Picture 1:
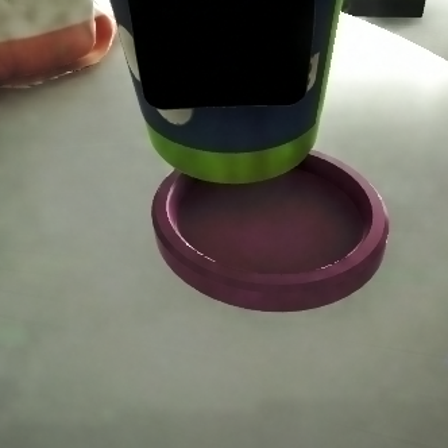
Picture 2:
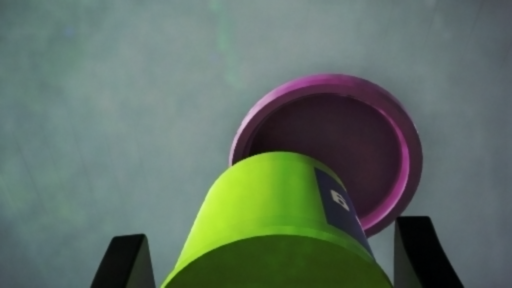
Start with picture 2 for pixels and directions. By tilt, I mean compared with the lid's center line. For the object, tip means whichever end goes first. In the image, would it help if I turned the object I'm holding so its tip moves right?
Yes
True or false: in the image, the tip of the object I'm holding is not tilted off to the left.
False
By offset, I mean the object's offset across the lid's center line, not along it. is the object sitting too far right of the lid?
no
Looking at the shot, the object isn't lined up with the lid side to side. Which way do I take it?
Right
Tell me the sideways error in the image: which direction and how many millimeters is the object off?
Left, 10.9 mm
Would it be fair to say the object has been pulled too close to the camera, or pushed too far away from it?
pushed
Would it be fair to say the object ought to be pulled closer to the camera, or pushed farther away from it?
pulled
